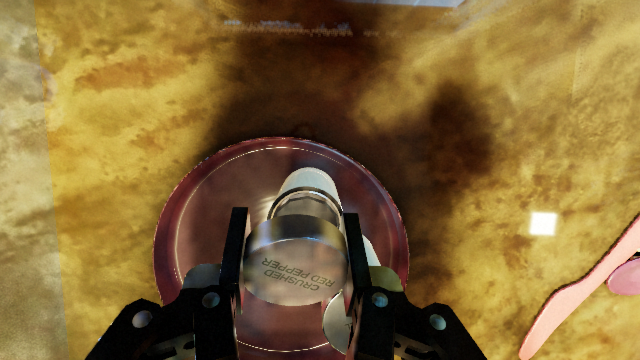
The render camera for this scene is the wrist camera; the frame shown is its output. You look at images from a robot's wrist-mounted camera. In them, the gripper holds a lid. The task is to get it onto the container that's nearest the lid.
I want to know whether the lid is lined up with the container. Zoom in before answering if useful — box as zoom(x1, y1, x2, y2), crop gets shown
zoom(200, 80, 420, 300)
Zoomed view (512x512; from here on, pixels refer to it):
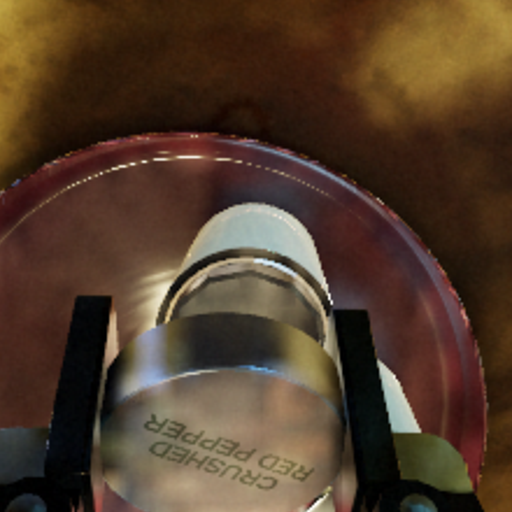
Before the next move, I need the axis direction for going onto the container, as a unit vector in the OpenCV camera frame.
[-0.01, -0.17, 0.99]
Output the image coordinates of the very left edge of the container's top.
(161, 341)
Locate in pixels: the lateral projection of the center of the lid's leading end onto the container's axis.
(239, 407)
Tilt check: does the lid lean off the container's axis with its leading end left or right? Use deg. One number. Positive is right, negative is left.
-6
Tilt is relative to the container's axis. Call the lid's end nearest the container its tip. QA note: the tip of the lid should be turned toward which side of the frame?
Right
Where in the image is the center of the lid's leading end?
(223, 398)
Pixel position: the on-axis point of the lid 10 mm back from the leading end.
(223, 443)
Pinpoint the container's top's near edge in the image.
(256, 269)
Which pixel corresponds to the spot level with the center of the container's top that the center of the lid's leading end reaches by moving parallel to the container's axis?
(231, 344)
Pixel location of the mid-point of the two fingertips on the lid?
(223, 332)
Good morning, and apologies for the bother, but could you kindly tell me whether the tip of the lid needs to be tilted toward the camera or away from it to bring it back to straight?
Away
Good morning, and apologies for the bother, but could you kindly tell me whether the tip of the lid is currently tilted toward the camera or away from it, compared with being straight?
Toward
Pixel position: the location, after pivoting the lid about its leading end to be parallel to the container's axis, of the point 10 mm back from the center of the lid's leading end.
(219, 420)
